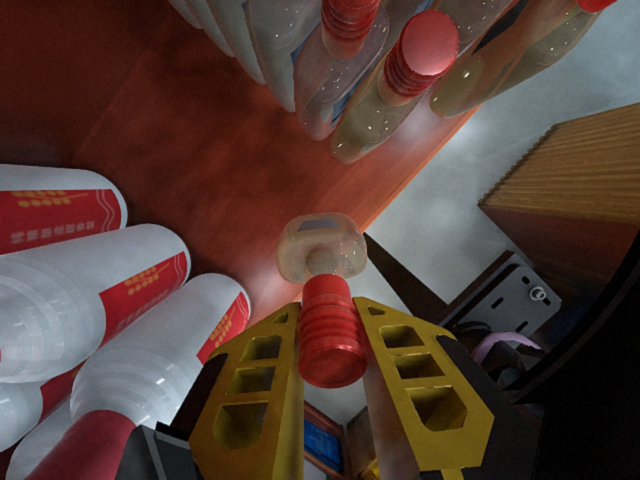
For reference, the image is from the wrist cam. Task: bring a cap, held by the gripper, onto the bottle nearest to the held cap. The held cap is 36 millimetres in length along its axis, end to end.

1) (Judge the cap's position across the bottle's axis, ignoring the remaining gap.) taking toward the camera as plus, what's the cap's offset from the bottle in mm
-1.9 mm
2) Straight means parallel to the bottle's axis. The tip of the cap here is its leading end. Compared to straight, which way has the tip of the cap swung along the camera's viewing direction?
Toward the camera
